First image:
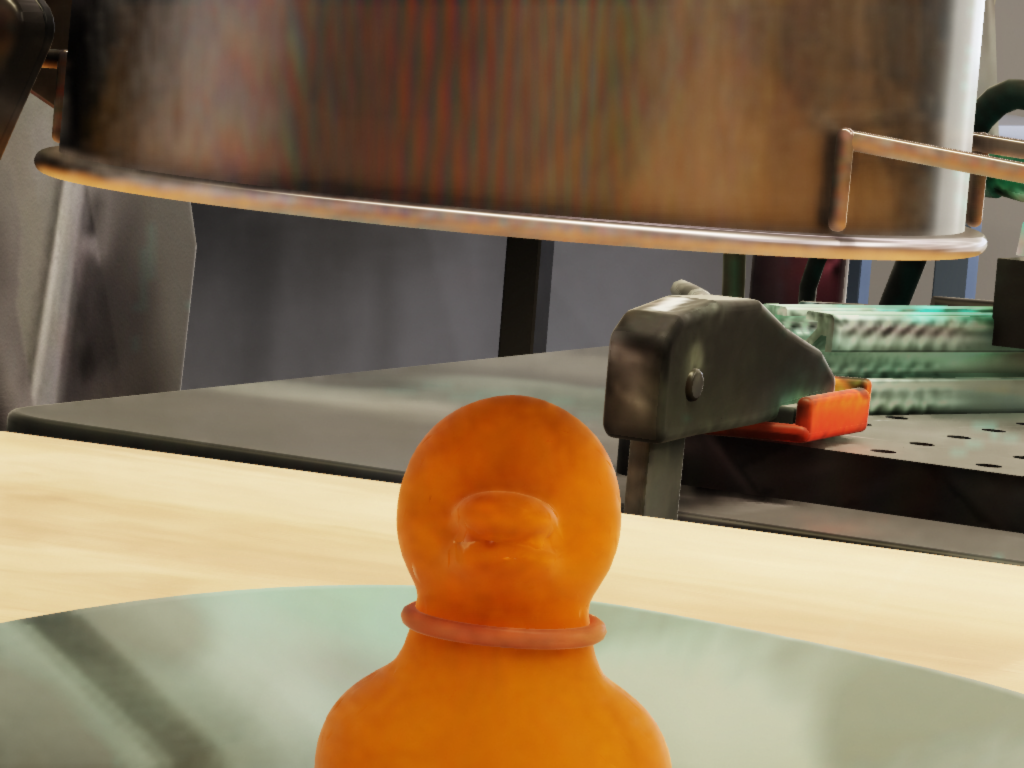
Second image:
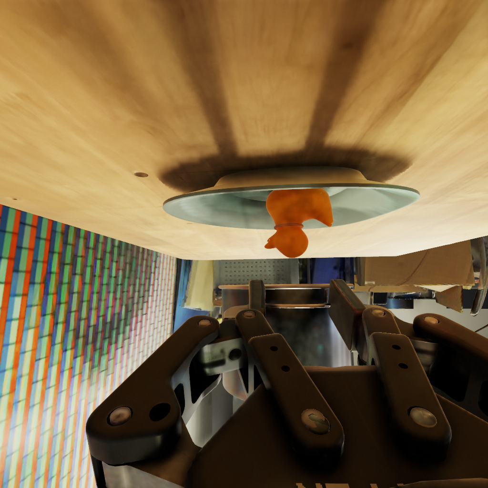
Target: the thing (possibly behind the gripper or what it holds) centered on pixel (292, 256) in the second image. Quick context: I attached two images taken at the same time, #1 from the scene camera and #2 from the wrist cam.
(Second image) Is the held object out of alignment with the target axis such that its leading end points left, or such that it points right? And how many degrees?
0 deg
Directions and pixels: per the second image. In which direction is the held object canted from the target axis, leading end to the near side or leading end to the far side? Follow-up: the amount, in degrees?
0 deg
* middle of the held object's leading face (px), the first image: (509, 211)
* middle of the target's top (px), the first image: (517, 407)
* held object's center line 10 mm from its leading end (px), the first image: (518, 113)
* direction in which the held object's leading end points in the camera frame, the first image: [-0.09, 0.99, 0.09]
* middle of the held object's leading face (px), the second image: (284, 284)
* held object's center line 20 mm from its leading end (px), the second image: (284, 312)
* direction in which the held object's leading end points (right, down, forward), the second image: [-0.01, -0.99, 0.13]
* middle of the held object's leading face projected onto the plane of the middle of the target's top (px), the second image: (283, 256)
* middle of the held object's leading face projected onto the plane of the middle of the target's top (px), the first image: (493, 411)
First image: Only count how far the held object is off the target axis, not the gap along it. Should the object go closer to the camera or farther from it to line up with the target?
Farther
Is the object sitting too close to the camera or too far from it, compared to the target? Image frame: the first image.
Too close
